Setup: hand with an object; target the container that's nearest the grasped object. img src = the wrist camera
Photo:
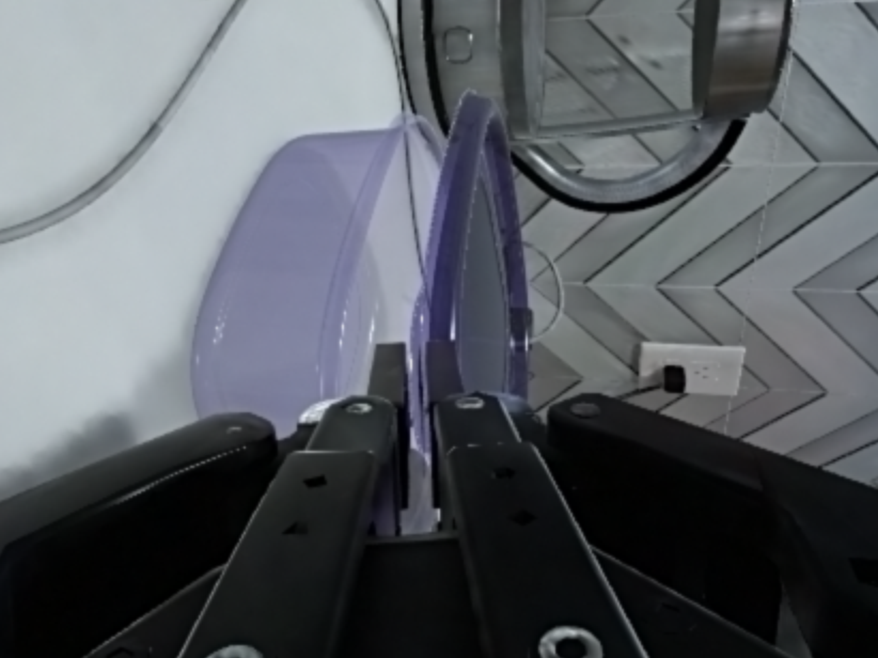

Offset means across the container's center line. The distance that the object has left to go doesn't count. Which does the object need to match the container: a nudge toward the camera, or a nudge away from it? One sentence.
It needs a nudge away from the camera.
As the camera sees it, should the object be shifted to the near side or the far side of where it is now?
the far side
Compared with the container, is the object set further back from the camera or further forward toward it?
Further forward
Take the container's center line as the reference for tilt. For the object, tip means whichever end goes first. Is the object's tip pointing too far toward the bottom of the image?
Yes
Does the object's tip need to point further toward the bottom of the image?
No
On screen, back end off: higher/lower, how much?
Higher, 3°
